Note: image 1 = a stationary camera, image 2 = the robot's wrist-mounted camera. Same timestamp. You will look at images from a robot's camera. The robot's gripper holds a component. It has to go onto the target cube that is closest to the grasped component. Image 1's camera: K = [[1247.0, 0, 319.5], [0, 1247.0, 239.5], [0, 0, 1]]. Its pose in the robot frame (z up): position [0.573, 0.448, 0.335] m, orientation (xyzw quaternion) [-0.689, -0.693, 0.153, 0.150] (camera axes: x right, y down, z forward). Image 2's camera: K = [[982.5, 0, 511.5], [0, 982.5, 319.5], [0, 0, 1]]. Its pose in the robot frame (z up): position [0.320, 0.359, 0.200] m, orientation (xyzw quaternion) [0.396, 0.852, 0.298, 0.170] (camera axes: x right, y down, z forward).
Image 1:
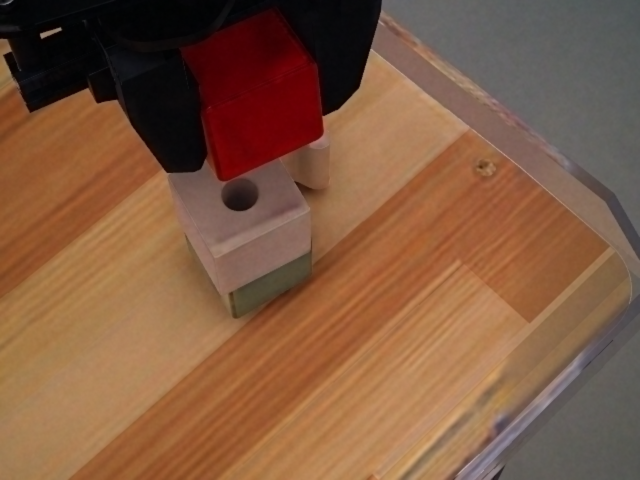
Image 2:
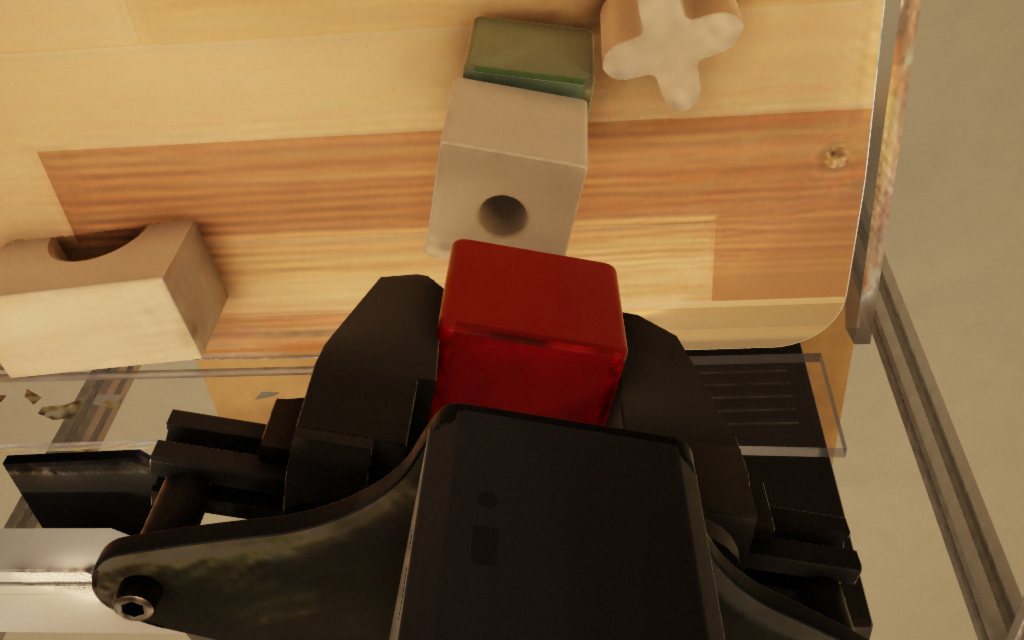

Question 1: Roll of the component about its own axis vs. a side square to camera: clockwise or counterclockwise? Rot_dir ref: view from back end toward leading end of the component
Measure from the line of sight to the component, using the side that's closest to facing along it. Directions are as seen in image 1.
counterclockwise
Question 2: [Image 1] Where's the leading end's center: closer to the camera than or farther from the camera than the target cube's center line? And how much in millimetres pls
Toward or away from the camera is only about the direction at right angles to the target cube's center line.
2.4 mm farther
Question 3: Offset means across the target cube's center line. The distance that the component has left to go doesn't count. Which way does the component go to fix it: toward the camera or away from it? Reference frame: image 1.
Toward the camera, 2.4 mm.
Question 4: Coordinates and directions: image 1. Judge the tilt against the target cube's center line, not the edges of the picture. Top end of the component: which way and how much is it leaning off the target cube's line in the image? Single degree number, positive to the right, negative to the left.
-2°
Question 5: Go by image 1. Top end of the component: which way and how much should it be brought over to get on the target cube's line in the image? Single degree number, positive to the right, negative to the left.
2°
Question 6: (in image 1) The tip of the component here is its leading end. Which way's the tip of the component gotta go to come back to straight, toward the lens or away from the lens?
Away
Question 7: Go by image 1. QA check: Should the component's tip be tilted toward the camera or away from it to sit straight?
The tip should be tilted 8° away from the camera.
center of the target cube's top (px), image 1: [238, 191]
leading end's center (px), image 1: [247, 120]
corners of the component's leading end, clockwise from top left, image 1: [170, 103], [271, 58], [325, 138], [221, 186]
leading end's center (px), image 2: [519, 319]
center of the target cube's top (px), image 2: [502, 214]
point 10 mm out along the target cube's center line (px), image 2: [499, 242]
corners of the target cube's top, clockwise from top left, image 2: [438, 141], [589, 167], [560, 281], [423, 258]
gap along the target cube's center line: 33.6 mm
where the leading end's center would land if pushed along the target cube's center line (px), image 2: [527, 216]
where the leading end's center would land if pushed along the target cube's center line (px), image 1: [253, 181]
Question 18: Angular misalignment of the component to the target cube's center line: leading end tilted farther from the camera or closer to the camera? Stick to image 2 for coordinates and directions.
farther
